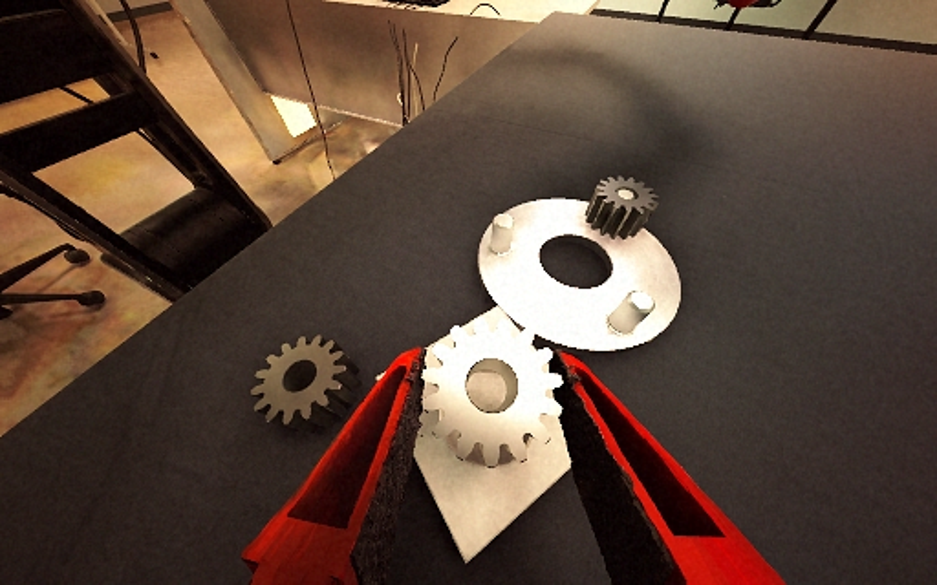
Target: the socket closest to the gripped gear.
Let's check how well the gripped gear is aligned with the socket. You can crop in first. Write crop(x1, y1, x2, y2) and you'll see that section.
crop(390, 260, 620, 490)
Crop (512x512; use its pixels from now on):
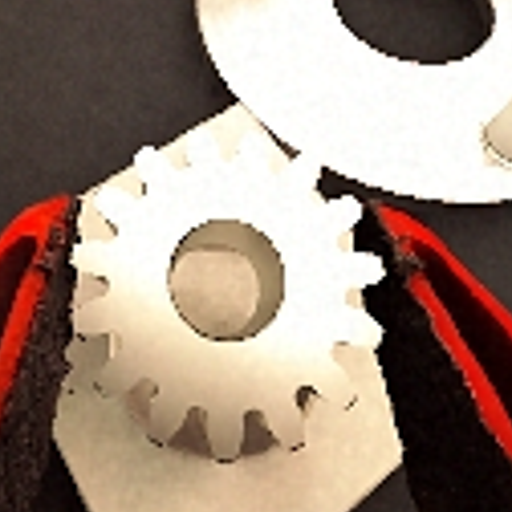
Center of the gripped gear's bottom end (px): x=213, y=288
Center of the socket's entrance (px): x=218, y=332
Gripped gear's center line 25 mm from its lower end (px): x=226, y=278
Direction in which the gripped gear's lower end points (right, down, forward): [-0.01, 0.38, 0.93]
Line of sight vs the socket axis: 13 deg
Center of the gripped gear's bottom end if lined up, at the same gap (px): x=228, y=293

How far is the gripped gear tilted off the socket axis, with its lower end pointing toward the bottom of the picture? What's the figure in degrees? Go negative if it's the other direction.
-13

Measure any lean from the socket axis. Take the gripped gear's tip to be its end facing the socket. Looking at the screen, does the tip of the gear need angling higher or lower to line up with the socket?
Lower

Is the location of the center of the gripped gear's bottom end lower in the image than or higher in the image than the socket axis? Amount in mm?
Higher, 0.8 mm
